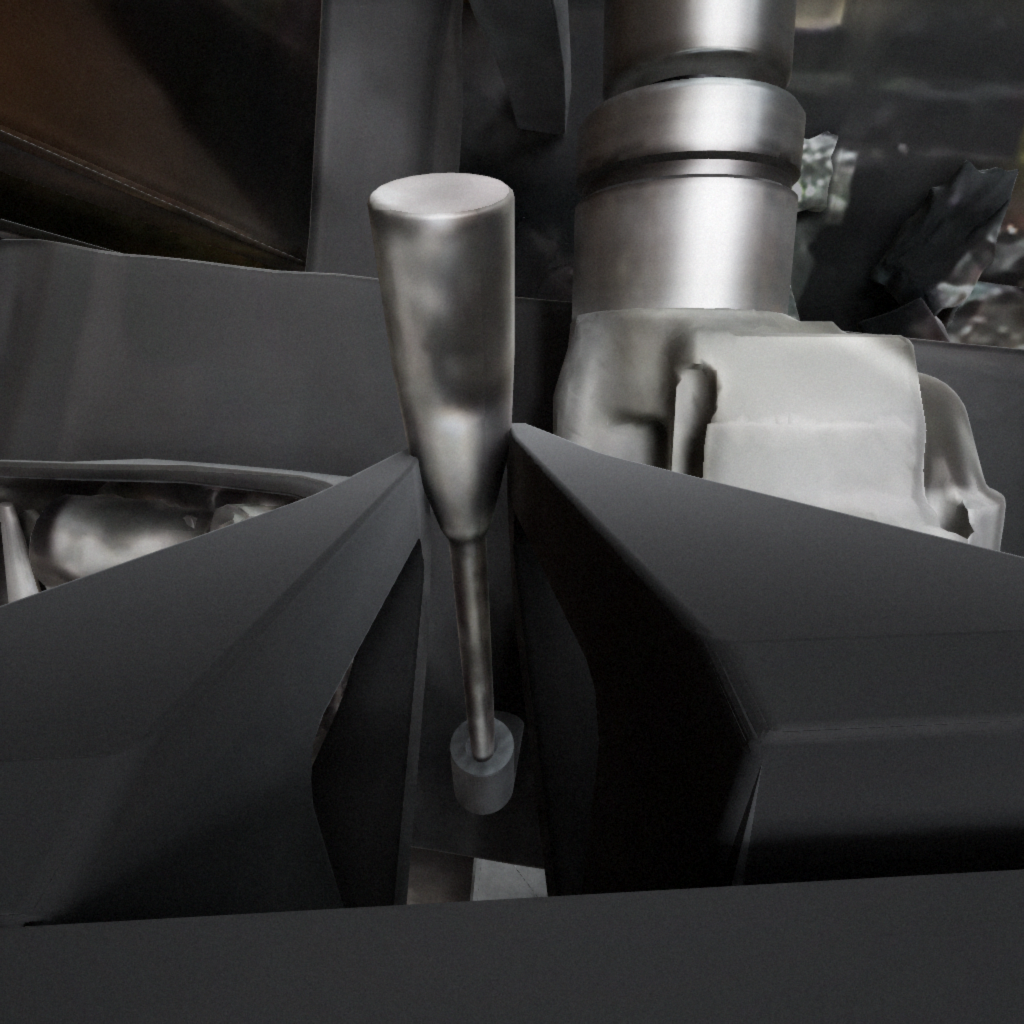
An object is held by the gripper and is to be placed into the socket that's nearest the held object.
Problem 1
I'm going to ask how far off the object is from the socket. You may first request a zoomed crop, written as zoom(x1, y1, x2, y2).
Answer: zoom(410, 670, 550, 810)
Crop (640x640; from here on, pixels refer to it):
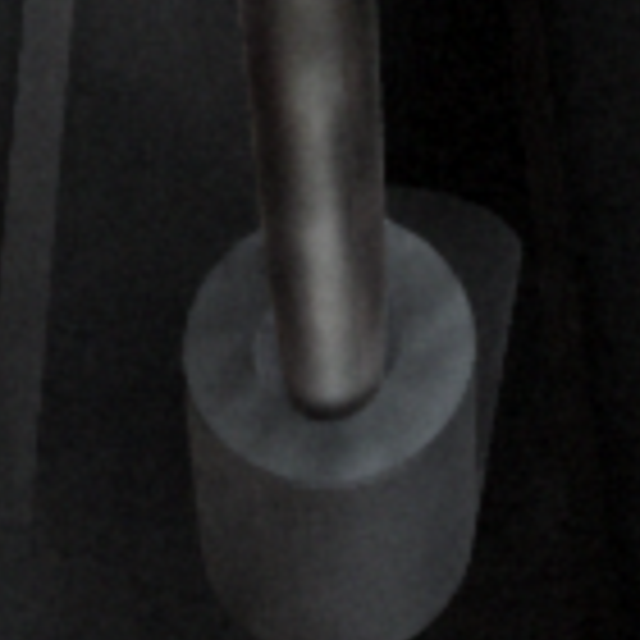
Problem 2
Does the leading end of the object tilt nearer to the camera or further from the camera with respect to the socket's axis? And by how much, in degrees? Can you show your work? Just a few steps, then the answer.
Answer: If it were straight, the object would be seen about 28° from end-on
It's seen about 25° from end-on
Its tail end leans 28 - 25 = 3° nearer to the camera, so its leading end points further from the camera
=> 3 deg further
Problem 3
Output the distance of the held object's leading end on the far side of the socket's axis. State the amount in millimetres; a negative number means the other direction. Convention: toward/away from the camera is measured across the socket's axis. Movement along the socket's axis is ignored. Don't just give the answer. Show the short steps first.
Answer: Leading end at [335, 383], socket at [329, 341]
Gap along the axis ≈ 1.3 mm
Pushed straight in, it lands at [336, 396]
Its miss has a component of 55.2 px nearer to the camera
Scale that way ≈ 18.31 px/mm
Offset = 55.2 / 18.31 = 3.0 mm
=> -3.0
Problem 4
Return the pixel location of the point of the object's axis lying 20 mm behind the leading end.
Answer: [323, 185]
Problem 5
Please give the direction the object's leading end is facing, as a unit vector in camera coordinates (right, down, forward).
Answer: [0.00, 0.71, 0.70]
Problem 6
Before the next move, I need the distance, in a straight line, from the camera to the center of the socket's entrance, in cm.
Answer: 16.4 cm
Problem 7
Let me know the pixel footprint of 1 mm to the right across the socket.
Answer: 19.4
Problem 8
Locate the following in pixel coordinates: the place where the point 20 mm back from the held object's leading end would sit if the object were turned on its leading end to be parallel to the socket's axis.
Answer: [326, 166]
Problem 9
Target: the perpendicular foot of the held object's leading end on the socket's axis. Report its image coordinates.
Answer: [328, 328]
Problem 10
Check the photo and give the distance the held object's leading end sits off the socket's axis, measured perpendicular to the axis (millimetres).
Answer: 3.0
